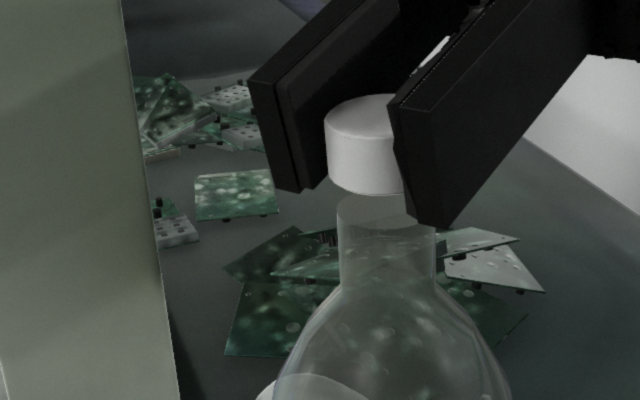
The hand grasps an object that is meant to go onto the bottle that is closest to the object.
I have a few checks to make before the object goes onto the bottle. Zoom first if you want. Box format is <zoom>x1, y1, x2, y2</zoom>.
<zoom>280, 70, 490, 280</zoom>
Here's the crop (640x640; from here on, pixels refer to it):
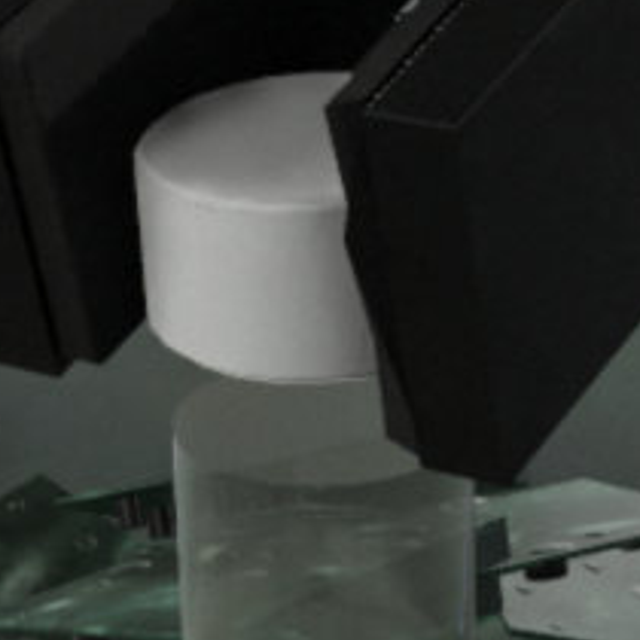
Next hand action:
It's lined up and straight, so guide it straight on.
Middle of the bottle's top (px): [322, 419]
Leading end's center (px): [321, 312]
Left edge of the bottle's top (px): [170, 423]
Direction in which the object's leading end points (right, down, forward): [0.08, 0.89, 0.44]
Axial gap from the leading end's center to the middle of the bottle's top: 8 mm
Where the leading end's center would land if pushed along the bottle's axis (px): [324, 418]
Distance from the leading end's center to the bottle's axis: 0 mm
